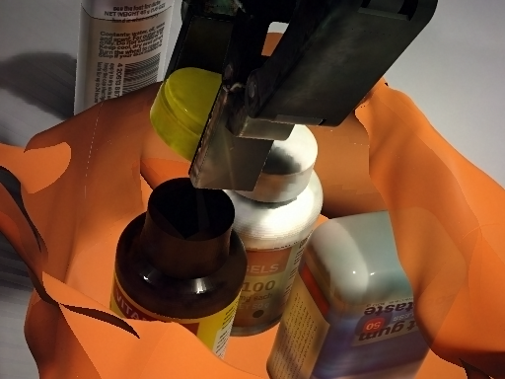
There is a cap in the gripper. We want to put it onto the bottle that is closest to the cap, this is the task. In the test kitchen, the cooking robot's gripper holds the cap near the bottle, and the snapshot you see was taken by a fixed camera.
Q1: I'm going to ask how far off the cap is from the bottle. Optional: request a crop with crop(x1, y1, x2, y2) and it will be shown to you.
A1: crop(60, 80, 290, 310)
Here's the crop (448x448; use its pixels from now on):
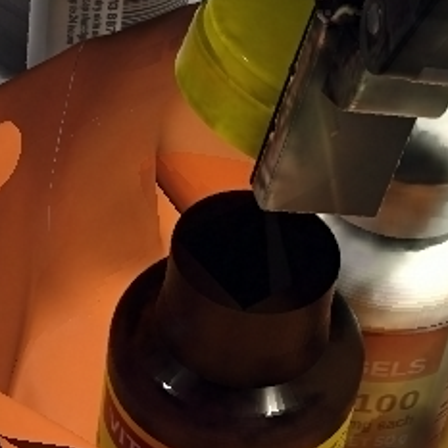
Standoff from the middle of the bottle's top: 35.2 mm
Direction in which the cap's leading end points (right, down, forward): [-0.45, 0.74, 0.50]
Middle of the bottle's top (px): (256, 250)
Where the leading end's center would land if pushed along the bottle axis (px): (254, 247)
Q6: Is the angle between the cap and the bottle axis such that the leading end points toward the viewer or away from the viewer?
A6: Toward
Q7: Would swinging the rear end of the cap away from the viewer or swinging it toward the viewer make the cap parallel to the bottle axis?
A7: Toward
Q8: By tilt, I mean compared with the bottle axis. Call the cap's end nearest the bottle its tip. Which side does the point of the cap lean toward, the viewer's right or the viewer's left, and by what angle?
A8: The viewer's left, 16°
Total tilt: 20 deg
